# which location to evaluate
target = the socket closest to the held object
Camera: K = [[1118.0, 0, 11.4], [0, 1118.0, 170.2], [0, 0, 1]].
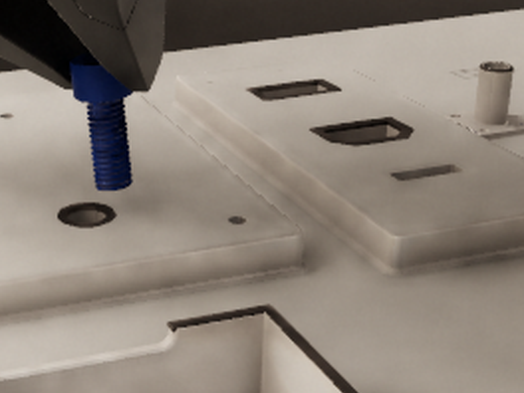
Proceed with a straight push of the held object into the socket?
No. Tilt the held object's back end 5° right and 3° toward the camera, pivoting on its leading end. Shift the held object 6.0 mm left and 3.7 mm toward the camera. Then guide it straight in.
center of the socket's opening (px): (86, 214)
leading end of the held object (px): (113, 184)
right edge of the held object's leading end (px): (133, 182)
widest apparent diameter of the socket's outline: 41 px
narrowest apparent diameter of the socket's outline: 17 px
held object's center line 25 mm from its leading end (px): (101, 72)
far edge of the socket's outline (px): (86, 206)
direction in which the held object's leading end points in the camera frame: [0.13, 0.94, 0.32]
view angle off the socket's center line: 66°
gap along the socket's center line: 5.4 mm
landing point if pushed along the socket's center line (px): (114, 207)
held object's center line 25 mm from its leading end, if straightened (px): (112, 73)
